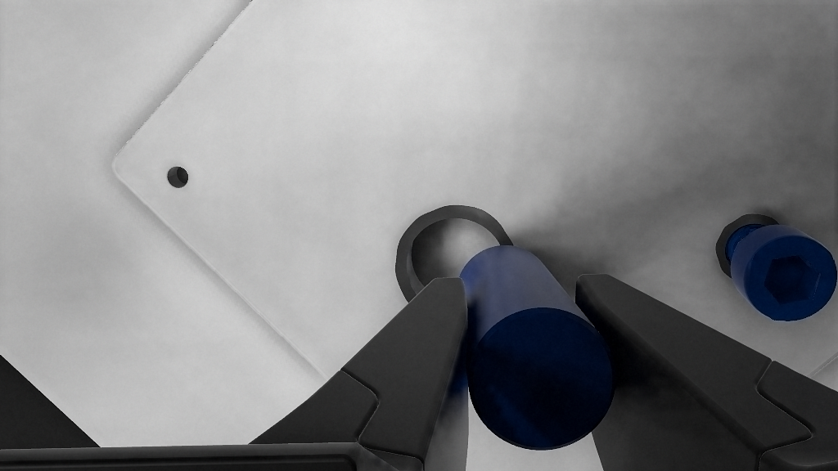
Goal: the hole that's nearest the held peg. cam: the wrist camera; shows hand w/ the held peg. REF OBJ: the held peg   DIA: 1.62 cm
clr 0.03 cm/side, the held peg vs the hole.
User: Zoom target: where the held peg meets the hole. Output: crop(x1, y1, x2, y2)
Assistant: crop(310, 90, 690, 470)
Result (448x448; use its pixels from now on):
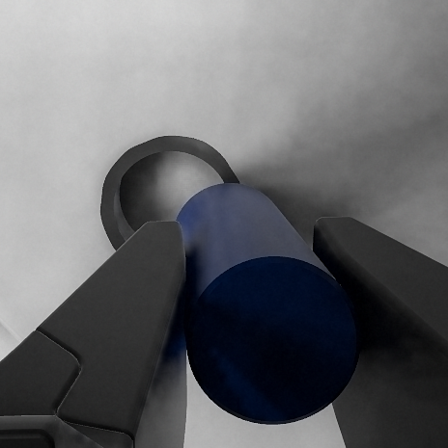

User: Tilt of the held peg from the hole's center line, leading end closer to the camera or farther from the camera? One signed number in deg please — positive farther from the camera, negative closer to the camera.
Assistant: +6

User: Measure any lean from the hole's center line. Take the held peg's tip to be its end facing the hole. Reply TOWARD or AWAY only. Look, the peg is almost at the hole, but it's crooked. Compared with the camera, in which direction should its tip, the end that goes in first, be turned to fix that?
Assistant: TOWARD

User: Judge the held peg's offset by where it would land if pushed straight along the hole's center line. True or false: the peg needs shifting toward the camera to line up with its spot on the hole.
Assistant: True

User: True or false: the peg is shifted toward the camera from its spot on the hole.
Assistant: False

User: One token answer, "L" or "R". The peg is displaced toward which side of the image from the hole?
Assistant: R

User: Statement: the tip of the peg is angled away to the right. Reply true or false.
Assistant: false
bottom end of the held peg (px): [229, 238]
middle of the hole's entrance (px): [171, 208]
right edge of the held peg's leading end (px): [285, 244]
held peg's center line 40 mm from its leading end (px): [262, 316]
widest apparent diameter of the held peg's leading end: 113 px
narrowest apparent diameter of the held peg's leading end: 110 px
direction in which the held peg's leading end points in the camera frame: [0.02, -0.13, 0.99]
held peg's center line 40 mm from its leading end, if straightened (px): [226, 349]
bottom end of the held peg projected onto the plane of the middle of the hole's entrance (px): [229, 232]
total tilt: 7°
